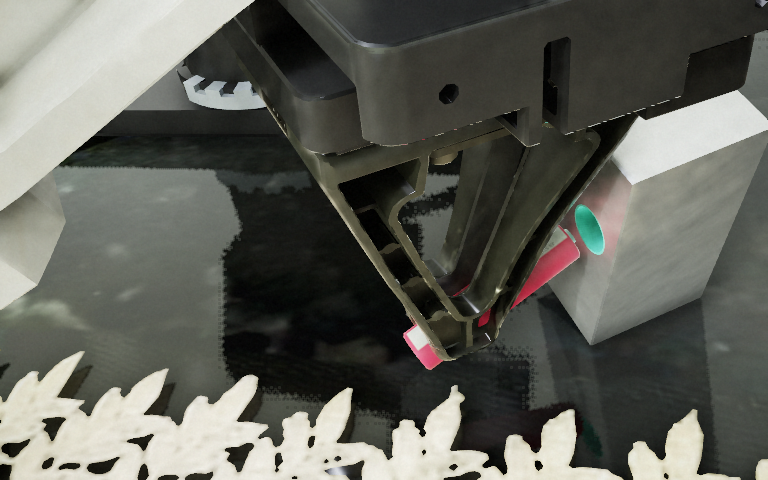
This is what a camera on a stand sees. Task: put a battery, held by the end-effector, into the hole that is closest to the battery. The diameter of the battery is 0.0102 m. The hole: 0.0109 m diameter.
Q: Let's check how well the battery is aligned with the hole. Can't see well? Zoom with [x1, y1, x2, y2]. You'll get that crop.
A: [520, 190, 630, 300]
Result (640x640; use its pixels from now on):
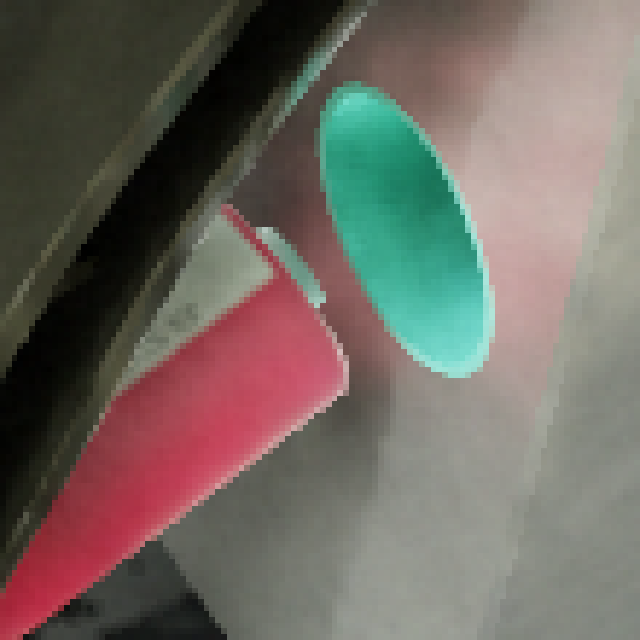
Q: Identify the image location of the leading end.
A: [295, 263]
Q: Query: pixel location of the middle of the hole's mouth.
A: [403, 230]
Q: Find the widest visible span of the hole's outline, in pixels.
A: 288
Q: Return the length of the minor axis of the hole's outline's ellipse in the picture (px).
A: 120
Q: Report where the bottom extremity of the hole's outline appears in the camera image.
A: [461, 364]
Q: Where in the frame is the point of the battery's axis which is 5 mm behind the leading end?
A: [192, 340]
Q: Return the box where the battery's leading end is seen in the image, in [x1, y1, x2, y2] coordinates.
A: [214, 161, 377, 364]
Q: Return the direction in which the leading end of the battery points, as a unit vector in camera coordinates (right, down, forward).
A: [0.80, -0.61, -0.01]
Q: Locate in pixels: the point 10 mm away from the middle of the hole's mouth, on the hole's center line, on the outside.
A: [172, 326]
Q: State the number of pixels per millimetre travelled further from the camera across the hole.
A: 11.0
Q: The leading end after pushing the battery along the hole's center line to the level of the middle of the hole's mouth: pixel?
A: [335, 246]
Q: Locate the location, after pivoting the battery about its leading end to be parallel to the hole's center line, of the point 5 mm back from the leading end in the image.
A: [183, 309]
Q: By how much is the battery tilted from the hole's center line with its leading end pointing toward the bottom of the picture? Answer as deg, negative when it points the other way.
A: -15
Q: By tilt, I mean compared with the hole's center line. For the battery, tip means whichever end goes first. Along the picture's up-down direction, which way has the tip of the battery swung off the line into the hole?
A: Upward
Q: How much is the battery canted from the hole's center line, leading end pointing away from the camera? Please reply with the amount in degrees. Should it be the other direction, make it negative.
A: -13
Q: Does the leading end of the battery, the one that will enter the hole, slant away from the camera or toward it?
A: toward
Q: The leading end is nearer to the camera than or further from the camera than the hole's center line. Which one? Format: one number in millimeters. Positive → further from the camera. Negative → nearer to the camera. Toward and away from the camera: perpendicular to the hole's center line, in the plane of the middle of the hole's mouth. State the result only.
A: 6.4
